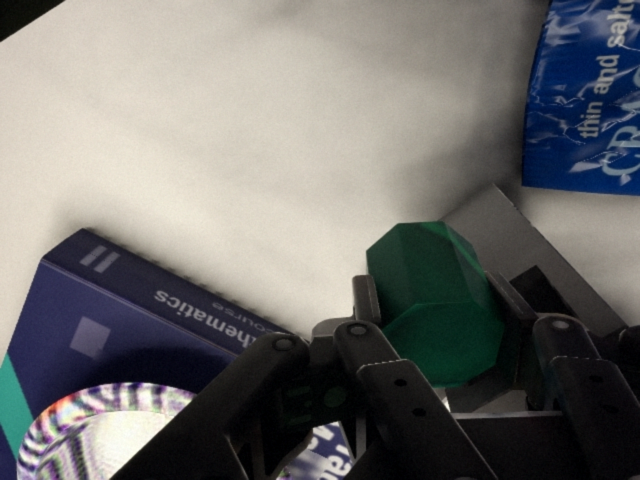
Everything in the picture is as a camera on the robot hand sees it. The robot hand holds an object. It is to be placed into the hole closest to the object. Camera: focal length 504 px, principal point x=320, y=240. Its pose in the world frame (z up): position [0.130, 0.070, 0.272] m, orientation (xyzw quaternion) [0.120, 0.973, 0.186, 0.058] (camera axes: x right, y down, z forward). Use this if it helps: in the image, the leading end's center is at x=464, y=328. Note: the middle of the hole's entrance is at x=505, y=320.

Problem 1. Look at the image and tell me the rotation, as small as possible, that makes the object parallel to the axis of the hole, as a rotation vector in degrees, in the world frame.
[11, 5, -10]
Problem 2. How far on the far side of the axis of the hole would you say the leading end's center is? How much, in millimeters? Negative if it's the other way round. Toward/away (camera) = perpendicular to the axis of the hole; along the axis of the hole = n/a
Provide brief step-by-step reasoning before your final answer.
Leading end at x=464, y=328, hole at x=505, y=320
Gap along the axis ≈ 9.4 mm
Pushed straight in, it lands at x=479, y=347
Its miss has a component of 6.9 px towards the camera
Scale that way ≈ 1.74 px/mm
Offset = 6.9 / 1.74 = 4.0 mm
Answer: -4.0
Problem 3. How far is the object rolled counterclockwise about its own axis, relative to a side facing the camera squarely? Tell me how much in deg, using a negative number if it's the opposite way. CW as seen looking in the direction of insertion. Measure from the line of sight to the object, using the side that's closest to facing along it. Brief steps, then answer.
Across its leading end, its midline runs from x=443, y=342 to x=486, y=313
Square to the camera, that would run from x=448, y=350 to x=480, y=306
So it's rolled about 27° clockwise
Answer: -27
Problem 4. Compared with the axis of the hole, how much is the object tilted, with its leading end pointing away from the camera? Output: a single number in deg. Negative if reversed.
11
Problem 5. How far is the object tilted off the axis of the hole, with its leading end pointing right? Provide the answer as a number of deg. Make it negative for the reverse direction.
12
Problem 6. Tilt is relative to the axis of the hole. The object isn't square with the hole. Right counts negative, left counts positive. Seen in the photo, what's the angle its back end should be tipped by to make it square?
-12°
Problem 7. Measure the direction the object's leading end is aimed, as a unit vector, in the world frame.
[-0.56, 0.80, -0.21]
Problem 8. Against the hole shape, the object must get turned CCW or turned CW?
CCW
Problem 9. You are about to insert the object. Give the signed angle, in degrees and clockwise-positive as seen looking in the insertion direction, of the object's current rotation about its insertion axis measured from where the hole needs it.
+7°
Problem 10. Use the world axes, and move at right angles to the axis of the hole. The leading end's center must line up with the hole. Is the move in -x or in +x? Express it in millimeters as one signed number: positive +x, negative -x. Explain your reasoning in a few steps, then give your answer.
Move right ≈ 12.7 mm, along [-0.90, -0.41, -0.14]
Move away from the camera ≈ 4.0 mm, along [0.13, 0.06, -0.99]
x: 12.7 × -0.9 + 4.0 × 0.13 = -10.9 mm
Answer: -10.9
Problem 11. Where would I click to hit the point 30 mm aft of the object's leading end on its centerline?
x=402, y=284
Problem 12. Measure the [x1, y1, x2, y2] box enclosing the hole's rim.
[446, 264, 583, 387]
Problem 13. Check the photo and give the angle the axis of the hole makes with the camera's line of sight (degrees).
56°
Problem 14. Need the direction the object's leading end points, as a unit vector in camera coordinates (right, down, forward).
[0.76, 0.53, 0.38]
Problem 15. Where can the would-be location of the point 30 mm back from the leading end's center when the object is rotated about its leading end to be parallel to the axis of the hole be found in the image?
x=412, y=264
